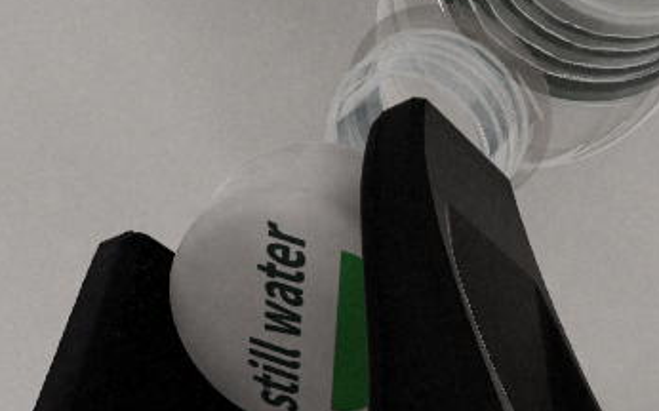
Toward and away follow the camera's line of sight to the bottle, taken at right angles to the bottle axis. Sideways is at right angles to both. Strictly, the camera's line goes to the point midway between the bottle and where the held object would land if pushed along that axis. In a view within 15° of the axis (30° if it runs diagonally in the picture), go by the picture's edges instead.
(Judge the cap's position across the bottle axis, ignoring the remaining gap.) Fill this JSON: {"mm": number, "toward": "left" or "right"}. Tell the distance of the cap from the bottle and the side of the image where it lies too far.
{"mm": 2.5, "toward": "right"}
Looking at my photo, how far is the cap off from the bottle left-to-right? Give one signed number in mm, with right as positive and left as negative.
+2.5 mm
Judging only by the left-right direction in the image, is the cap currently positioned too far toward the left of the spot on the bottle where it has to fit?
No
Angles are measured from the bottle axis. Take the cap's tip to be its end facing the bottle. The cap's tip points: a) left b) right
a
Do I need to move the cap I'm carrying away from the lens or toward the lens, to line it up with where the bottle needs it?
I need to move it away from the lens.
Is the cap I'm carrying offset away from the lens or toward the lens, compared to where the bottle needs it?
It's offset toward the lens.
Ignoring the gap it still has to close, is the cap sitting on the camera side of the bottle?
Yes
